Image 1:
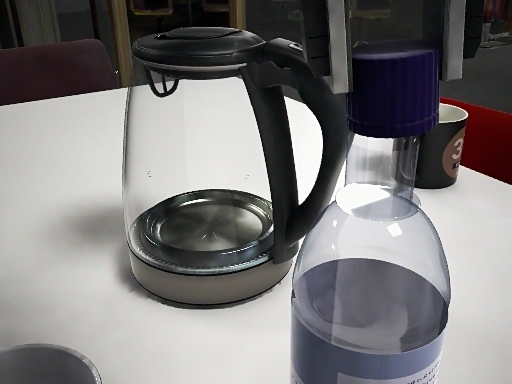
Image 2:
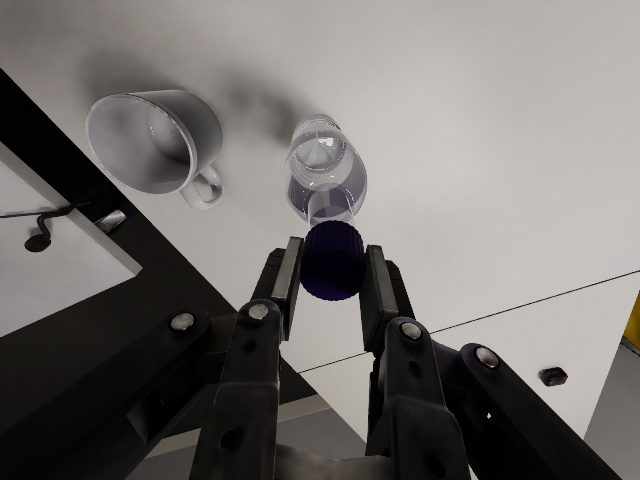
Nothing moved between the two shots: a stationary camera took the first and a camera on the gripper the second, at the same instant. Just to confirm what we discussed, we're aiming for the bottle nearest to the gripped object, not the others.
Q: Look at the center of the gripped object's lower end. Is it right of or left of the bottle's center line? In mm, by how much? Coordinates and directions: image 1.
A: Right, 2.4 mm
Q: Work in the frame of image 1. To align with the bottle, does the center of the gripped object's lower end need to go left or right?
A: Left
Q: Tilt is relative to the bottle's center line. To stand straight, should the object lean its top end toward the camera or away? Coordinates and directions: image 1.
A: away
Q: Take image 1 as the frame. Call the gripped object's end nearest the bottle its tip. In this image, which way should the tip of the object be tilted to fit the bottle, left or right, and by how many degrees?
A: Left, 6 degrees
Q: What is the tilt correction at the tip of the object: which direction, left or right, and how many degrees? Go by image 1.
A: Left, 6°
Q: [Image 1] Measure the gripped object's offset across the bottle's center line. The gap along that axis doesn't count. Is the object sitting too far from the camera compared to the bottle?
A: No
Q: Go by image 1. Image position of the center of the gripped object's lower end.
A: (391, 123)
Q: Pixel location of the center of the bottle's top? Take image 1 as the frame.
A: (377, 198)
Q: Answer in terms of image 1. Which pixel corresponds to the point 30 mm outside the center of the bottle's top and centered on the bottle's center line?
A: (384, 120)
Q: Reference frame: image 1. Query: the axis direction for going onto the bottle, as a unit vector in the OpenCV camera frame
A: [0.02, 0.90, 0.43]
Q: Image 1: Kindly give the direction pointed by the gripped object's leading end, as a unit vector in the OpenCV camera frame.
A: [0.13, 0.89, 0.43]
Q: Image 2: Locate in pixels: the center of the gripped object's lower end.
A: (333, 245)
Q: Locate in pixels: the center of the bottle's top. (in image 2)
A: (328, 208)
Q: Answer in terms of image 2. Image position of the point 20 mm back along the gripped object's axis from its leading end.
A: (332, 270)
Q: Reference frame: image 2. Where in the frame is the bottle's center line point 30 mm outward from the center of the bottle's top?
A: (333, 234)
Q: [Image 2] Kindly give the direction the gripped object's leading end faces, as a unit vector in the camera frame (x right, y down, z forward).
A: [0.07, -0.54, 0.84]
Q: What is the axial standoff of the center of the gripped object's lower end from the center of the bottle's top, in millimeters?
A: 30.8 mm
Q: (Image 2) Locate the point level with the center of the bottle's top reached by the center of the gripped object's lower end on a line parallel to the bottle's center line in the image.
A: (329, 216)
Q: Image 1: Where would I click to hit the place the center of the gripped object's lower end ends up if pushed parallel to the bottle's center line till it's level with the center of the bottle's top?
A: (383, 205)
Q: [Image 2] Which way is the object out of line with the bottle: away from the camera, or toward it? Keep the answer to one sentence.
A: It is out of line away from the camera.
